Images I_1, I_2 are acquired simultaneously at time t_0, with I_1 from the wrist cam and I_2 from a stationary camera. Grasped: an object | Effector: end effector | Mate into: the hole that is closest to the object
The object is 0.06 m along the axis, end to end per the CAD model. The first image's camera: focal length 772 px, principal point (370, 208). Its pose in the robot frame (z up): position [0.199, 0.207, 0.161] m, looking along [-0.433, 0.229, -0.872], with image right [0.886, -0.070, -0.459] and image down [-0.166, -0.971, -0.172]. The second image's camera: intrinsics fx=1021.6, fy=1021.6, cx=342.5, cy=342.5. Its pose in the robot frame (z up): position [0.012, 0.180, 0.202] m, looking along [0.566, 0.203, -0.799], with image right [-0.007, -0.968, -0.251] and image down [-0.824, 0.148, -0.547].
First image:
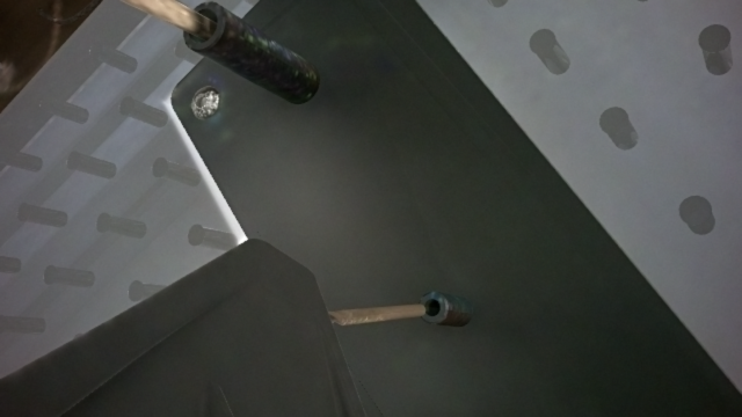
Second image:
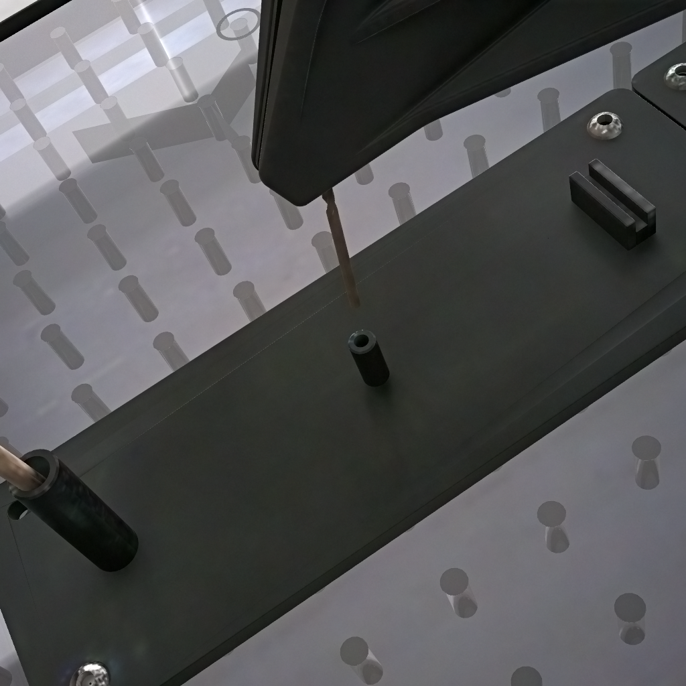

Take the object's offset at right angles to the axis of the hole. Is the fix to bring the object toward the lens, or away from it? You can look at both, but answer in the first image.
Away from the lens, 2.3 mm.
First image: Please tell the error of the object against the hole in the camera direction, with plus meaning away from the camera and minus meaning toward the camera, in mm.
-2.3 mm
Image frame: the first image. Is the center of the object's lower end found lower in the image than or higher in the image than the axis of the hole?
Lower
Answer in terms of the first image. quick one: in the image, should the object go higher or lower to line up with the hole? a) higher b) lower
a
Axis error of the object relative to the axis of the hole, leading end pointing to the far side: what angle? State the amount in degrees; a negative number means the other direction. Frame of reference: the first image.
1
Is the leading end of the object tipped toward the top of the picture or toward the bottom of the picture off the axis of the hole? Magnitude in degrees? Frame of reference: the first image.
Up, 5°
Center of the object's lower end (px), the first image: (420, 310)
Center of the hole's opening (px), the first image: (432, 307)
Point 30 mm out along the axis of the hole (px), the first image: (360, 296)
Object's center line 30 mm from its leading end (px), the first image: (341, 318)
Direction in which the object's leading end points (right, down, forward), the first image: [0.45, 0.08, 0.89]
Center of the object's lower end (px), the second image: (355, 304)
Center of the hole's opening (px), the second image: (361, 340)
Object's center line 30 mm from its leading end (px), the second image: (332, 212)
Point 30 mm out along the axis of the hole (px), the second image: (325, 258)
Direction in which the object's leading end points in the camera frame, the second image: [0.16, 0.56, 0.81]
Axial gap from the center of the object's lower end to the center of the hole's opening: 10.7 mm
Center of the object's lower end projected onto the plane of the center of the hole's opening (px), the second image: (367, 332)
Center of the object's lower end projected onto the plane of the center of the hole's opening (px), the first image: (442, 313)
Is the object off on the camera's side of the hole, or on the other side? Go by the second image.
the other side
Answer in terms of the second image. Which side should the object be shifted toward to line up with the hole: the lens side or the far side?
the lens side
